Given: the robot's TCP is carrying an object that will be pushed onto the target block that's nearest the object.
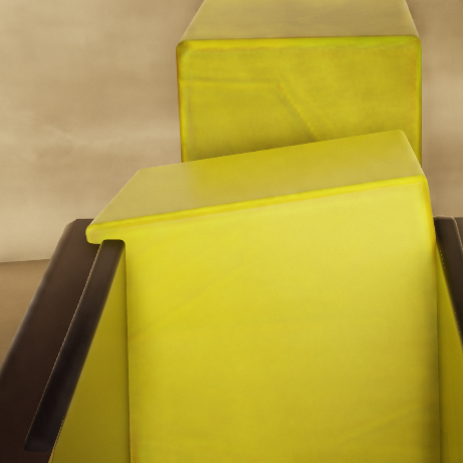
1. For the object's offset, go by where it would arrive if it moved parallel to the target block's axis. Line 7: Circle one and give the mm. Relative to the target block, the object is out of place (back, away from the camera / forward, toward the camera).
Back, away from the camera, 9.0 mm
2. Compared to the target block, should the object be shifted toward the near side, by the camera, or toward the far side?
Toward the near side, 9.0 mm.
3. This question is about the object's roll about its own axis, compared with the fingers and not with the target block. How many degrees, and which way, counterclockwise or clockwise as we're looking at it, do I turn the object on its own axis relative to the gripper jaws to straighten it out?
9 degrees clockwise
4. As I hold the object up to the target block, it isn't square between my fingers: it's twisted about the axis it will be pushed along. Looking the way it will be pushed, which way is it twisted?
Counterclockwise
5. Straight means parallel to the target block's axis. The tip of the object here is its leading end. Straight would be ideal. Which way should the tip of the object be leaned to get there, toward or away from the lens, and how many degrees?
Toward the lens, 8°
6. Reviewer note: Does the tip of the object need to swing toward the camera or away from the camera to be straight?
The tip needs to swing 8° toward the camera.
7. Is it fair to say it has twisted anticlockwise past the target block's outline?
Yes
